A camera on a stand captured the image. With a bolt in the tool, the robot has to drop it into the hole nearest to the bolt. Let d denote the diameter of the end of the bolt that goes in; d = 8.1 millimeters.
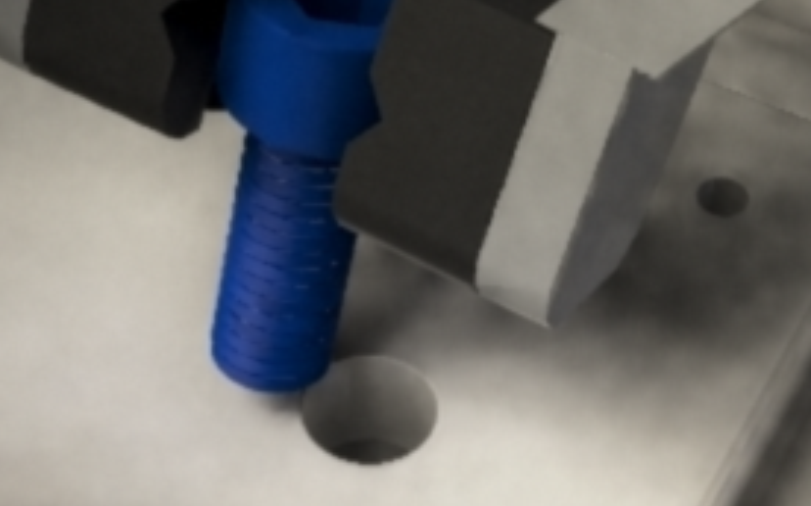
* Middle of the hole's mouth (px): (369, 408)
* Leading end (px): (269, 353)
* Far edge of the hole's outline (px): (368, 355)
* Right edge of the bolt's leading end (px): (330, 361)
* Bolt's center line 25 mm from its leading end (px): (331, 35)
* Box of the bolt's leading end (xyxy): [208, 314, 329, 393]
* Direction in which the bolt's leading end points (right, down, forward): [-0.24, 0.71, 0.66]
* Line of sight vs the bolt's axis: 51°
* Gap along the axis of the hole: 0.0020 m
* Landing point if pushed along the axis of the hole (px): (270, 372)
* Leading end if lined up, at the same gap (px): (369, 389)

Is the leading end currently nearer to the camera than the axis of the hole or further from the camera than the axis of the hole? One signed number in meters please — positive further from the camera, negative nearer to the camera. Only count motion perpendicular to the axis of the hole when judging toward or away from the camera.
0.0032

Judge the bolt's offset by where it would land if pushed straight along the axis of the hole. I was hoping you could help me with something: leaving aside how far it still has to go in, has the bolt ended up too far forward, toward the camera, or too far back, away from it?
back

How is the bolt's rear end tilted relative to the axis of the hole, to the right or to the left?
Right

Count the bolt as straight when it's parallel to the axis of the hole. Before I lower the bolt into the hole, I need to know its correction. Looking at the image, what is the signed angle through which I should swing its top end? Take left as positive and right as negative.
10°

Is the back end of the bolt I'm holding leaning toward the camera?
No.

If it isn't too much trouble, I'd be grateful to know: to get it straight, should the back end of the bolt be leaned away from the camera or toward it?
Toward
